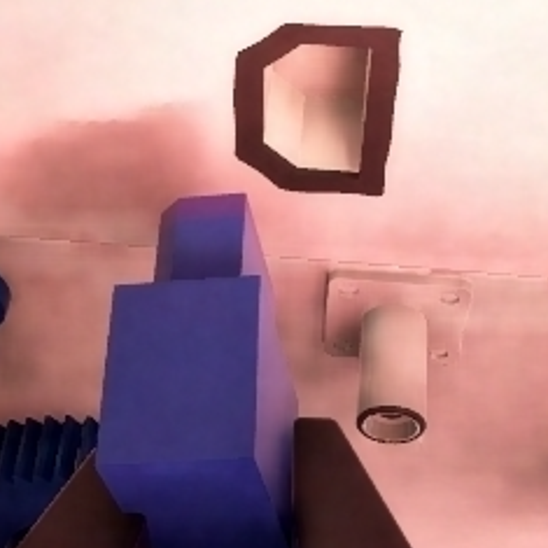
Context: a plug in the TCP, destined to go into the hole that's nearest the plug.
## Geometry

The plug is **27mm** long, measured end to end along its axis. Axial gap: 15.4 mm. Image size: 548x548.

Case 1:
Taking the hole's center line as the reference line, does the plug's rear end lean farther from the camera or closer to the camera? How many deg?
1 degree farther
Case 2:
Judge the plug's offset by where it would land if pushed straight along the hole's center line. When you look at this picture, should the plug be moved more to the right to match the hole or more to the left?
right
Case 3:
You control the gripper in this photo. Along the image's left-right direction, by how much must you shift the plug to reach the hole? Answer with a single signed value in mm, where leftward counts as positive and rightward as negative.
-7.4 mm
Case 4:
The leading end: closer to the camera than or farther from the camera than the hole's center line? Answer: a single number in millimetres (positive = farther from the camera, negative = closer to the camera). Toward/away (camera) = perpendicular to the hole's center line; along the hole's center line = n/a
+3.4
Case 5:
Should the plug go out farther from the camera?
No
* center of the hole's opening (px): x=313, y=113
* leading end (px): x=218, y=251
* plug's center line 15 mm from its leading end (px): x=210, y=394
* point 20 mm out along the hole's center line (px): x=298, y=279
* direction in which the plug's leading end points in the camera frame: [0.03, -0.80, 0.60]
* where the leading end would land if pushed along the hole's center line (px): x=236, y=128
